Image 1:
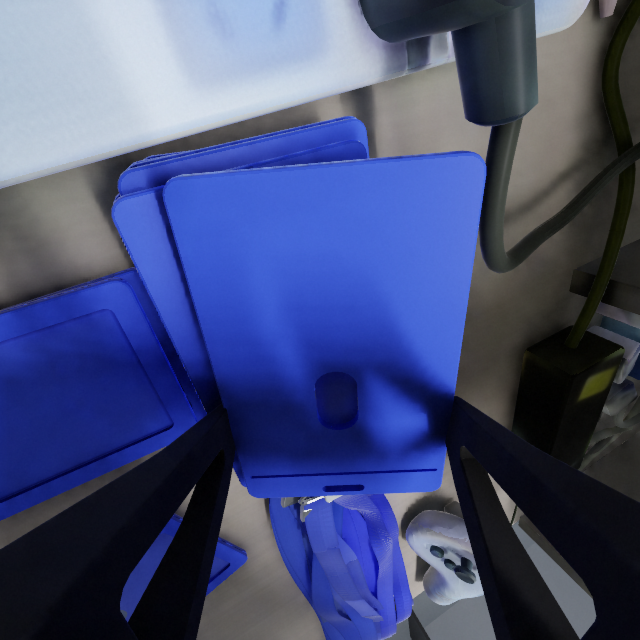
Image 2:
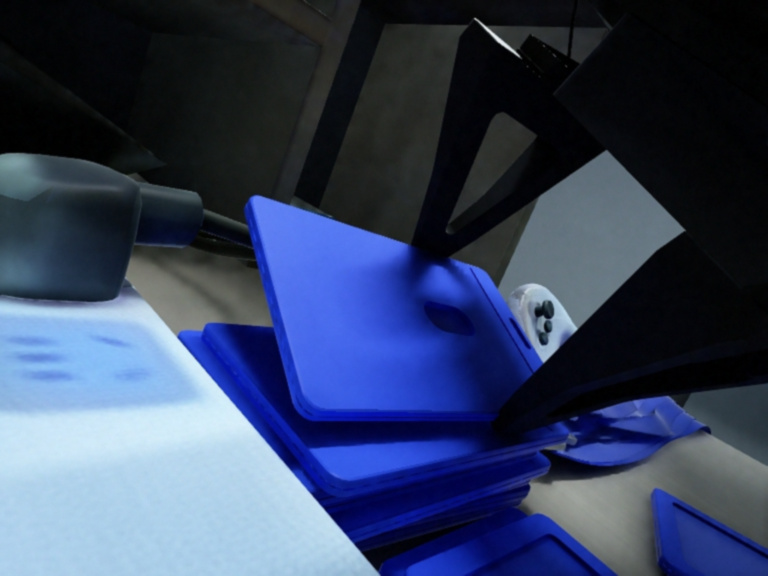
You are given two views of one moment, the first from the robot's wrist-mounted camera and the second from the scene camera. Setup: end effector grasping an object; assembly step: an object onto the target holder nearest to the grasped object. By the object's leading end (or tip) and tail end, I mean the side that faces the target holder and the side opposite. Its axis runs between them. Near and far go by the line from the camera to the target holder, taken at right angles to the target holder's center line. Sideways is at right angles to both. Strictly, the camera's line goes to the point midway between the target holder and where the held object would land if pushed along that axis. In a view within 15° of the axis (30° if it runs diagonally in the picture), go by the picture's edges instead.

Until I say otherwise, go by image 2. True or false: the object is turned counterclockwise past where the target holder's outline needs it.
False
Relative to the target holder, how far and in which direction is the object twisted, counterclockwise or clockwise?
It's twisted 6° clockwise.
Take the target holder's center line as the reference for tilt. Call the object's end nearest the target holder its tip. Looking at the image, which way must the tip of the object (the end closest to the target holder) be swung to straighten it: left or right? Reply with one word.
right
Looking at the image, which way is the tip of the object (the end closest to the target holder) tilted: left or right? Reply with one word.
left
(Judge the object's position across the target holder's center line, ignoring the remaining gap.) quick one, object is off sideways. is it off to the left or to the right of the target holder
to the left
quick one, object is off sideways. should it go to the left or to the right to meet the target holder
to the right
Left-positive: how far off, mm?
3.7 mm
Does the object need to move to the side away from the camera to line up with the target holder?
No
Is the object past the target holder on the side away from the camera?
Yes
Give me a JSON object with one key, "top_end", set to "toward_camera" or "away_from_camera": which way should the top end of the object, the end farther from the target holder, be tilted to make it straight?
{"top_end": "away_from_camera"}
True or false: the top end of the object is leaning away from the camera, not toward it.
False
